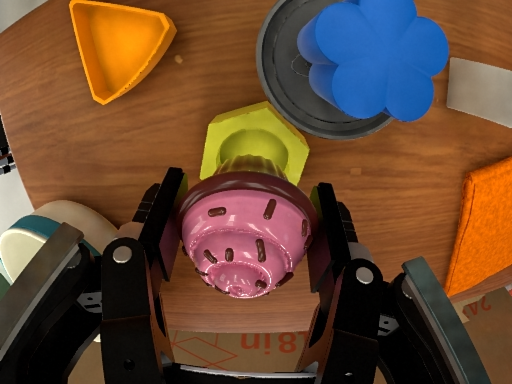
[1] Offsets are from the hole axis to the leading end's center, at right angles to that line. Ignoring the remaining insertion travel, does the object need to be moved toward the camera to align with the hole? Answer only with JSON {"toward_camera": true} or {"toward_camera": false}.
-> {"toward_camera": false}
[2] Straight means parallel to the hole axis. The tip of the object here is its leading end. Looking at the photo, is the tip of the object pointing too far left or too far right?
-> It's pointing too far left.
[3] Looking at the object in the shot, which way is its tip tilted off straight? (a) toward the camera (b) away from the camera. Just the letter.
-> a
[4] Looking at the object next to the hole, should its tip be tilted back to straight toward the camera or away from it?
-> Its tip should be tilted back away from the camera.
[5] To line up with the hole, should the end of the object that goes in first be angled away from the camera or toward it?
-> away
